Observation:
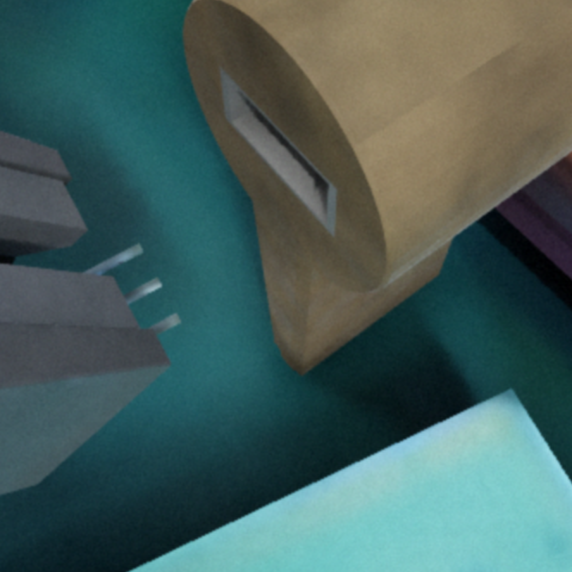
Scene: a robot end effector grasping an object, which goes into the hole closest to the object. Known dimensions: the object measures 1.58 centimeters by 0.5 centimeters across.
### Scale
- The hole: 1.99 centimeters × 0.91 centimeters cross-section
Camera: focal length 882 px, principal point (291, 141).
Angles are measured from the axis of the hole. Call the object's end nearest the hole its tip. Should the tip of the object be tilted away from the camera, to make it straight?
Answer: Yes
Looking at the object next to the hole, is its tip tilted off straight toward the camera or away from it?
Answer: Its tip is tilted off toward the camera.
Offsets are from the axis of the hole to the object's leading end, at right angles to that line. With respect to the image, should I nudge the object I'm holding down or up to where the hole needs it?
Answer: up
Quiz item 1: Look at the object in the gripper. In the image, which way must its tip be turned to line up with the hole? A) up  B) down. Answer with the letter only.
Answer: A
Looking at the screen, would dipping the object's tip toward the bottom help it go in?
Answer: No
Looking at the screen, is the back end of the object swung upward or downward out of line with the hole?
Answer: upward
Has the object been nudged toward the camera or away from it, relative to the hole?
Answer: Away from it
